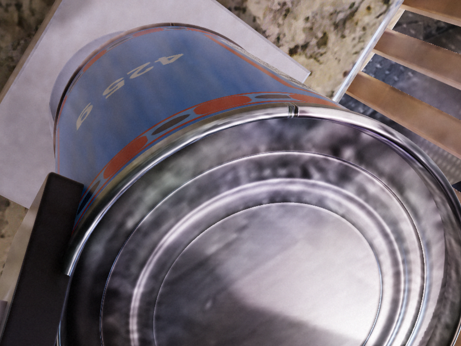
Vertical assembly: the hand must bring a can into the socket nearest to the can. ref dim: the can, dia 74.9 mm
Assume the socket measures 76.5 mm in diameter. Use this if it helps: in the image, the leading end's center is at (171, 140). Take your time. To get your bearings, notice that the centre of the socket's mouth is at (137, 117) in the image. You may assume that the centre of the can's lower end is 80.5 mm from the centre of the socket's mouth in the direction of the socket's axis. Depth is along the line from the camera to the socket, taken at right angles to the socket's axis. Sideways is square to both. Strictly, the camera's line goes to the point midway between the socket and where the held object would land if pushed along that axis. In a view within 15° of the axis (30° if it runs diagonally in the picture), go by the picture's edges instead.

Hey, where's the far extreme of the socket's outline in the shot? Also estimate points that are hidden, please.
(172, 187)

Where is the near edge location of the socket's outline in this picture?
(97, 38)

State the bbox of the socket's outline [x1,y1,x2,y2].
[48, 30, 220, 196]

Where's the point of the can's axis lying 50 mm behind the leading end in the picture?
(203, 194)

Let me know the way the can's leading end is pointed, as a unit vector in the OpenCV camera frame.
[-0.26, -0.38, 0.89]

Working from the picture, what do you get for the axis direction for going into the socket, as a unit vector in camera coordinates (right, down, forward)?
[-0.26, -0.39, 0.88]

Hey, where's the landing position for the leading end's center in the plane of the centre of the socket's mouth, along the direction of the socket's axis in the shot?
(142, 87)

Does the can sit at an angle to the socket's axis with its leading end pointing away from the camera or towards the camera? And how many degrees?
away, 1 deg

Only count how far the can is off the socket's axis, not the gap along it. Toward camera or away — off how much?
11.4 mm toward the camera.

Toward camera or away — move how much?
11.4 mm away from the camera.
